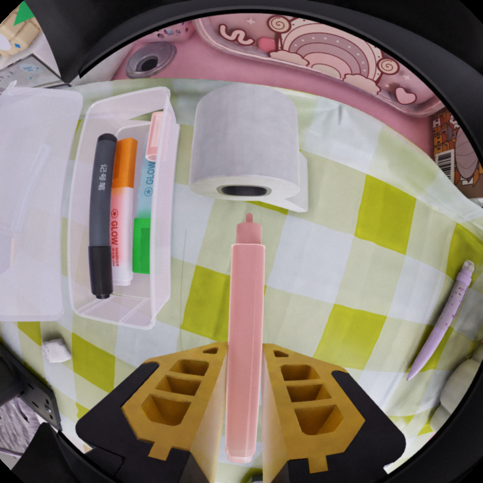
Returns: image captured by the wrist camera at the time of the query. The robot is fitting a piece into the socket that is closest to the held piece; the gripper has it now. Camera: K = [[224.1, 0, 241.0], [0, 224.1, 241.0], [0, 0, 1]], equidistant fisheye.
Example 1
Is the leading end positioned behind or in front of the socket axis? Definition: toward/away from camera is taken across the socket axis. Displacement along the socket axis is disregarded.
behind

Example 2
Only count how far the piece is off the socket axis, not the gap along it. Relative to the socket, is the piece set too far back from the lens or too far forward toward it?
Too far back from the lens, 4.1 mm.

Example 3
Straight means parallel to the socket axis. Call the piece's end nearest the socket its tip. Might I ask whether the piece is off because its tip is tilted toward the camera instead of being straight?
No

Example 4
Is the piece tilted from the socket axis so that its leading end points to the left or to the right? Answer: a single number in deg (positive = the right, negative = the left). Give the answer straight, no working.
0
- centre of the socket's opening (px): (244, 191)
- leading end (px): (249, 213)
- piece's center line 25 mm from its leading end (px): (247, 268)
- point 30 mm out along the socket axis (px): (242, 260)
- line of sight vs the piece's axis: 68°
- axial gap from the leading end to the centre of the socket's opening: 9.0 mm
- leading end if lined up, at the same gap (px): (243, 211)
